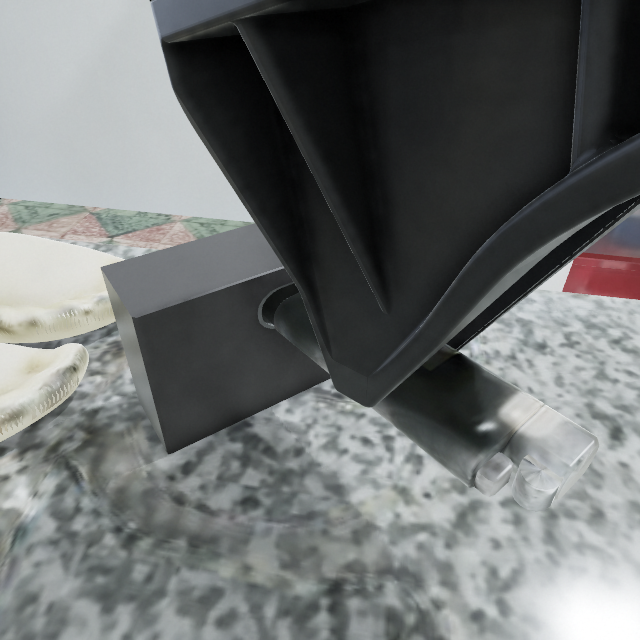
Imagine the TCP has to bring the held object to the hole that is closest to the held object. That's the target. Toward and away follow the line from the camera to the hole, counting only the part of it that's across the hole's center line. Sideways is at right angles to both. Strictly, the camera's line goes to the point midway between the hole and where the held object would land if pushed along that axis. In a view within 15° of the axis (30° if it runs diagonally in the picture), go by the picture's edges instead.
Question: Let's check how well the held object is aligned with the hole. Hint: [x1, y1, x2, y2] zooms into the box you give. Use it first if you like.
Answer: [190, 230, 570, 610]
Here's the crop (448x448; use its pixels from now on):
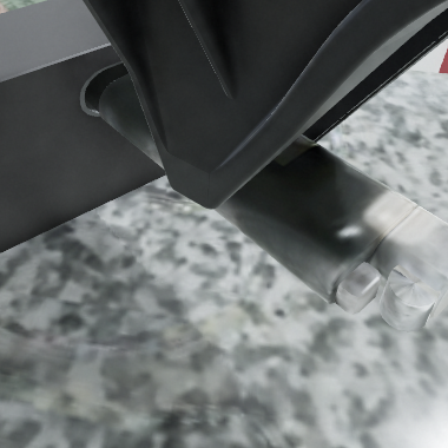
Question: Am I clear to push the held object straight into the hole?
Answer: Not yet. Tilt the held object's back end 6° toward the bottom of the picture, pivoting on its leading end. Then push it straight in.
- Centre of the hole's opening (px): (130, 82)
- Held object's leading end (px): (136, 87)
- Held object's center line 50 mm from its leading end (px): (299, 201)
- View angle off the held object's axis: 48°
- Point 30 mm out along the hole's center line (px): (206, 152)
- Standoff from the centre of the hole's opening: 3 mm
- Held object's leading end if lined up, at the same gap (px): (136, 88)
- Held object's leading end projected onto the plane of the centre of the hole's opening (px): (130, 81)
